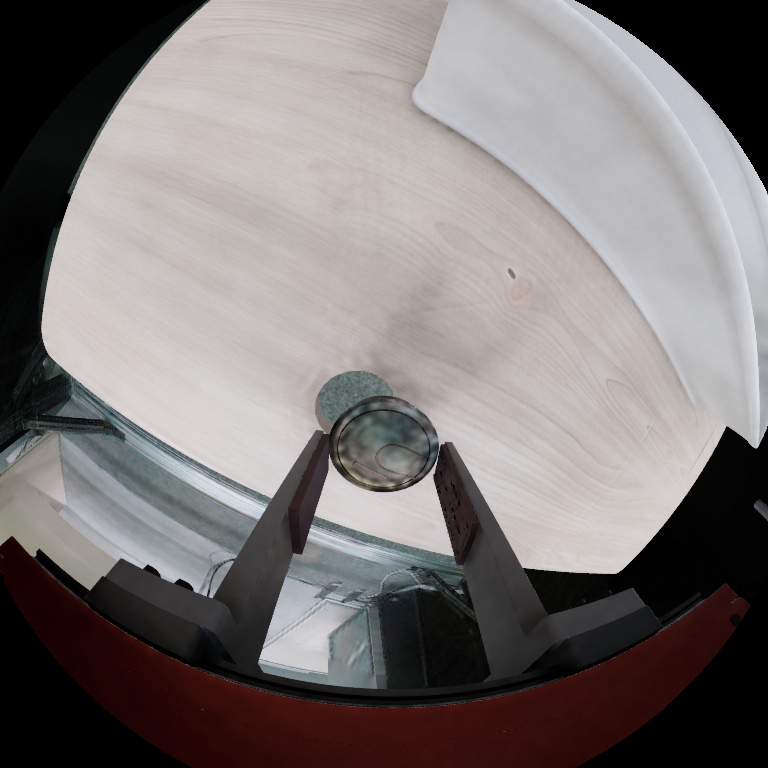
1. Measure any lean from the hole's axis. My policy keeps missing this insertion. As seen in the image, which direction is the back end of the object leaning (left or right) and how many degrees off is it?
Left, 7 degrees

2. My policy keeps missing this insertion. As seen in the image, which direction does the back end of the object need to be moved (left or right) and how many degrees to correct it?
Right, 7 degrees

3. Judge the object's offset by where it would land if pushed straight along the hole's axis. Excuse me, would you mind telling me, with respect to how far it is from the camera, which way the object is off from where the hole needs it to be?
Too far from the camera

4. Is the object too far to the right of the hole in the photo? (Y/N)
Y

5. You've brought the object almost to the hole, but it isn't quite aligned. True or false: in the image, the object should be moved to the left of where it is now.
True
